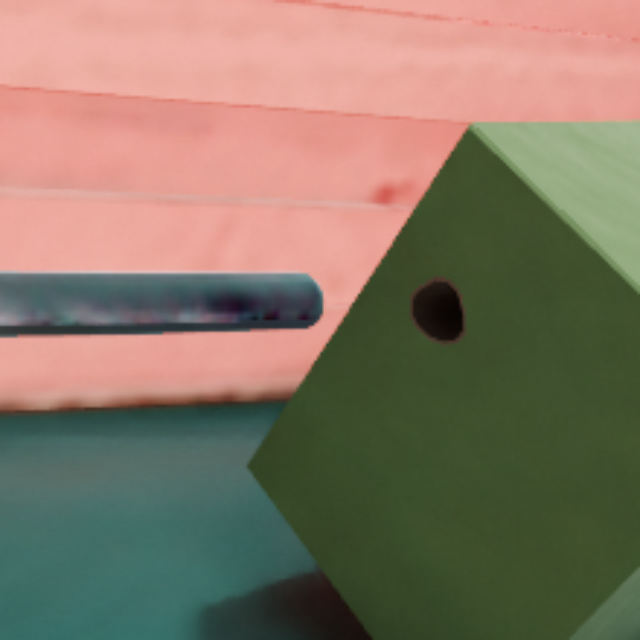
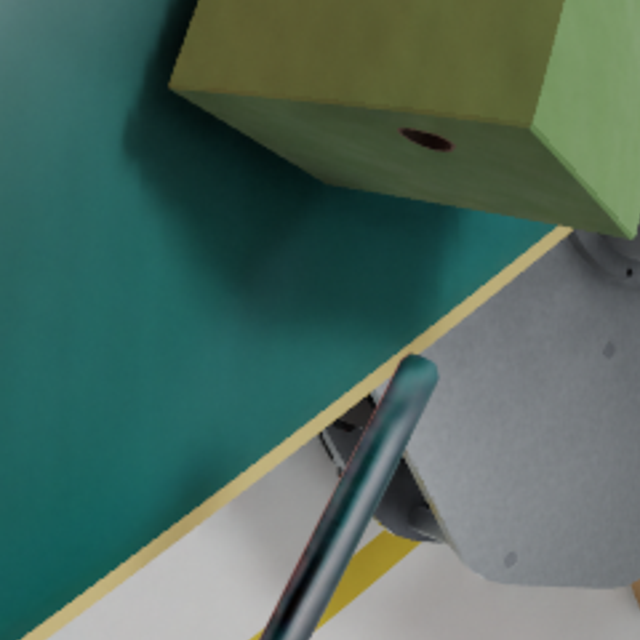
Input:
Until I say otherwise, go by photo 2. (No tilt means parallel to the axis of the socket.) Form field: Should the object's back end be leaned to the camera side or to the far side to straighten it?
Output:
The back end should be leaned 8.5° to the far side.

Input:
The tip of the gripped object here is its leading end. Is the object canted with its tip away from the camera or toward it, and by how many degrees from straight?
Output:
Tip away from the camera, 8.5°

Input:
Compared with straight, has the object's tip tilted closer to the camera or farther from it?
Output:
Farther from the camera.

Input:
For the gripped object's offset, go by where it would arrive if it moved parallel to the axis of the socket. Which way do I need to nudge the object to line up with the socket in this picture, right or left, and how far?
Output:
Left, 8 mm

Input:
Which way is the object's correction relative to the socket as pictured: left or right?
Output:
Left

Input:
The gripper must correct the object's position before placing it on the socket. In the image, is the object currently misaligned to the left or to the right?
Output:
To the right

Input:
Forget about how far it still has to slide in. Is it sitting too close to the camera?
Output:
Yes

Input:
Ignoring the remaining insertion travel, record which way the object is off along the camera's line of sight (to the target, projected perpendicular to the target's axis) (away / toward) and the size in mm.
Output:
Toward, 2 mm

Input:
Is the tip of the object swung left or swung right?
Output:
It's swung right.
